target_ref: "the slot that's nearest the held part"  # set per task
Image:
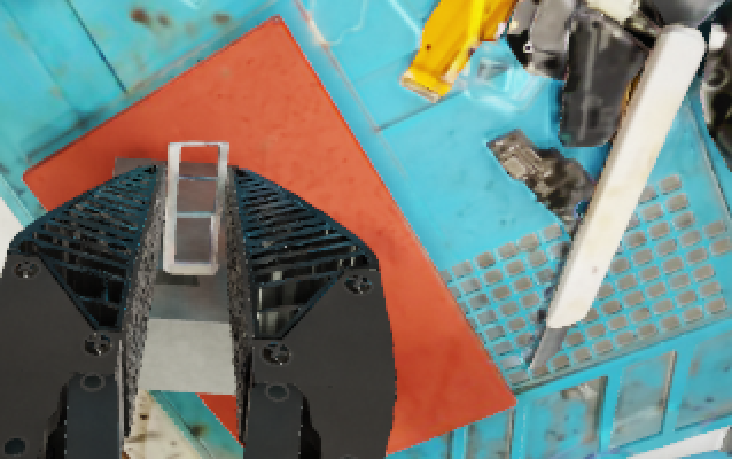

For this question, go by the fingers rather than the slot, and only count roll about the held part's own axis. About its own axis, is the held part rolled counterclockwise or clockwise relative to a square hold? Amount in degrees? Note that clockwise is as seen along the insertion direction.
5.3° counterclockwise
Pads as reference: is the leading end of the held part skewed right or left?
left
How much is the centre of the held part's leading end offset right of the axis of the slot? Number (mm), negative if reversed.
+6.8
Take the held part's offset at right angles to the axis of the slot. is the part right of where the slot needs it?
yes
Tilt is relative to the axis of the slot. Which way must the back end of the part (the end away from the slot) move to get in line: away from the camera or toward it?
Toward it
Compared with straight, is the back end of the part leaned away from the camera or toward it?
Away from the camera
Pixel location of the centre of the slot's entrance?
x=162, y=276
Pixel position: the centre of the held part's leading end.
x=189, y=273
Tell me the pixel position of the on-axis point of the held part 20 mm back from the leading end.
x=194, y=203
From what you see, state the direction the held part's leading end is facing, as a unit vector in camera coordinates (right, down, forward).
[-0.04, 0.91, 0.41]
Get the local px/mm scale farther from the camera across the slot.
2.2
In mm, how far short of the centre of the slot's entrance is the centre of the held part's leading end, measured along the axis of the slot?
2.3 mm
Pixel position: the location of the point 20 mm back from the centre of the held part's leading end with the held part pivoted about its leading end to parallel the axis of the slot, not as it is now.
x=195, y=206
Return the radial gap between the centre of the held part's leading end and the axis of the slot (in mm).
6.8
